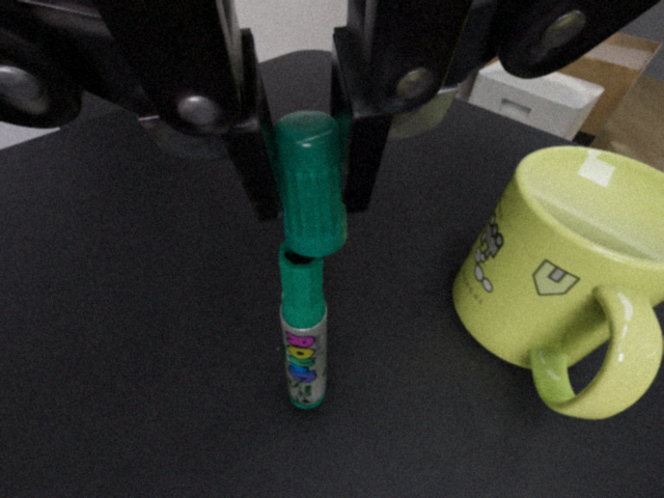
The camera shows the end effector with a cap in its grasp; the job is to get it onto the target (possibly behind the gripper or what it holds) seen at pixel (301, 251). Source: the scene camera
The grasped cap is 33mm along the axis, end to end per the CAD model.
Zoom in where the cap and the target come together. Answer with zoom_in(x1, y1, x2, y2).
zoom_in(210, 80, 430, 300)
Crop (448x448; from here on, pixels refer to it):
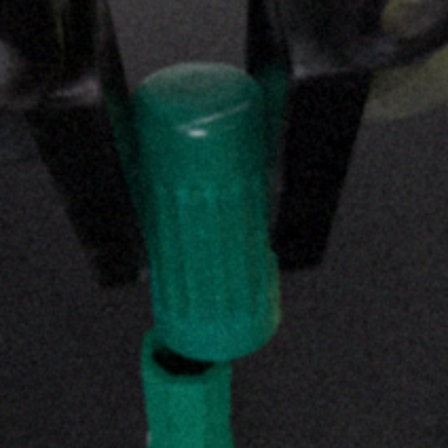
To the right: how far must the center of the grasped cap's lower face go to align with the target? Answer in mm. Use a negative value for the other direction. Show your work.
Leading end at [218, 316], target at [186, 348]
Gap along the axis ≈ 3.3 mm
Pushed straight on, it lands at [218, 332]
Its miss has a component of 32.1 px to the right
Scale that way ≈ 7.18 px/mm
Offset = 32.1 / 7.18 = 4.5 mm
=> -4.5
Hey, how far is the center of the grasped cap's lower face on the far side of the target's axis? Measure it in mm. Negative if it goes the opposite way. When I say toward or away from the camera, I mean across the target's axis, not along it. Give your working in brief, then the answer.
Leading end at [218, 316], target at [186, 348]
Gap along the axis ≈ 3.3 mm
Pushed straight on, it lands at [218, 332]
Its miss has a component of 15.7 px further from the camera
Scale that way ≈ 5.38 px/mm
Offset = 15.7 / 5.38 = 2.9 mm
=> 2.9
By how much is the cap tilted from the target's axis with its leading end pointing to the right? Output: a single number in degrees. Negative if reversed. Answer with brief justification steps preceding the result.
Leading end at [218, 316]
30 mm back along its center line: [199, 110]
If it were straight, that would be at [220, 119]
The difference has a component of 20.5 px to the left
At about 9.51 px/mm, that's 20.5 / 9.51 = 2.2 mm
Its tail end leans asin(2.2 / 30) = 4° that way, so its leading end points to the right
=> 4
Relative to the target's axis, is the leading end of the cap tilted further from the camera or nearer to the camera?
nearer
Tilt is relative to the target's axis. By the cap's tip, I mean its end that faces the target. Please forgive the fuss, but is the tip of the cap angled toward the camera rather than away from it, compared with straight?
Yes
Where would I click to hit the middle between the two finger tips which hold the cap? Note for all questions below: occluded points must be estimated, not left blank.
[206, 208]
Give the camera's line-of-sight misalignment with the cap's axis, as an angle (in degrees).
47
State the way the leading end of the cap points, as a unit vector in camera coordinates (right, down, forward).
[0.03, 0.70, 0.71]
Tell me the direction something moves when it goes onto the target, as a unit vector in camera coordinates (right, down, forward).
[-0.04, 0.66, 0.75]
